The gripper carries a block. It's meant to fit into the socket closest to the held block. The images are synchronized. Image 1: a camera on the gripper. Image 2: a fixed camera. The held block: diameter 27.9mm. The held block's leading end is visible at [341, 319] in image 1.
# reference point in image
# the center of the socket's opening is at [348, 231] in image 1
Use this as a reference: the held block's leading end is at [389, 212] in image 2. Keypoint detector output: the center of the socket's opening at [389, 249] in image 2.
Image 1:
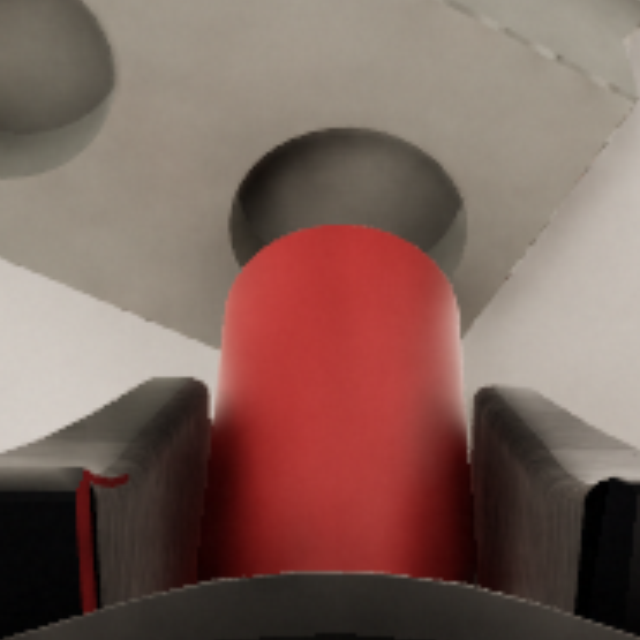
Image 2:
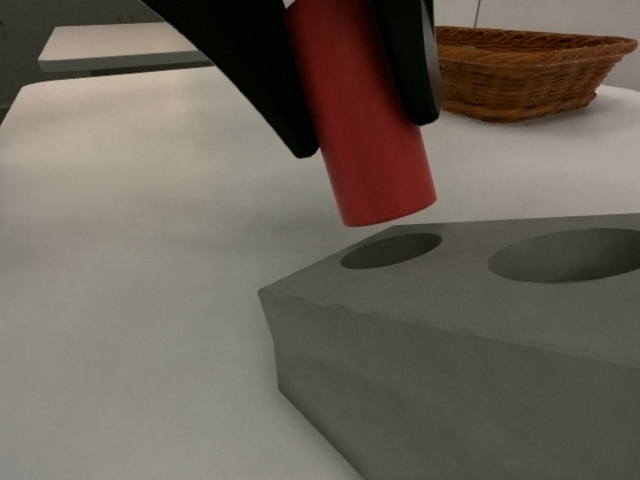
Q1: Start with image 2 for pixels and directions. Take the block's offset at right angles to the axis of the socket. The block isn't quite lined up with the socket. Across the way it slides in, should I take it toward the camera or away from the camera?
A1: toward
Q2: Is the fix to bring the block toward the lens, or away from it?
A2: Toward the lens, 6.1 mm.
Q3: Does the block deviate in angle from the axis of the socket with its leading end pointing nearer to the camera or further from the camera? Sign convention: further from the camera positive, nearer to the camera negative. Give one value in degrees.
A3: -0.2
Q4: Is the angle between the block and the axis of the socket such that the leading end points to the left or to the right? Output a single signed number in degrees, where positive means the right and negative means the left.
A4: +0.8
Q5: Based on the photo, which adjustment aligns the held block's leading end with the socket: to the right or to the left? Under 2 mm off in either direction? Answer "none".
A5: left
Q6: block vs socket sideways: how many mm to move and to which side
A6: 2.5 mm, left
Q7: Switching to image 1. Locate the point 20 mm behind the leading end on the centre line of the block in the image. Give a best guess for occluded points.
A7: [339, 428]
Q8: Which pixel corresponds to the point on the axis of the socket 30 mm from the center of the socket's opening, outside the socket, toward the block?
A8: [341, 386]
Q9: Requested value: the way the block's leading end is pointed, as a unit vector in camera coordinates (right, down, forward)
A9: [-0.03, -0.66, 0.75]
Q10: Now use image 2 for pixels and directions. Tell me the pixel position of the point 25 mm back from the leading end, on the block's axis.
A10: [365, 126]
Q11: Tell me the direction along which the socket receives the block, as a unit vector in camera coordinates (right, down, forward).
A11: [0.28, 0.94, 0.19]
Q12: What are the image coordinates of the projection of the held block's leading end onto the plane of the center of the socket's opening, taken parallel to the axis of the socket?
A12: [396, 242]
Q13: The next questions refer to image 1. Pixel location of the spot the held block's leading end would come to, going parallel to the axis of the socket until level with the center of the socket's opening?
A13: [343, 275]
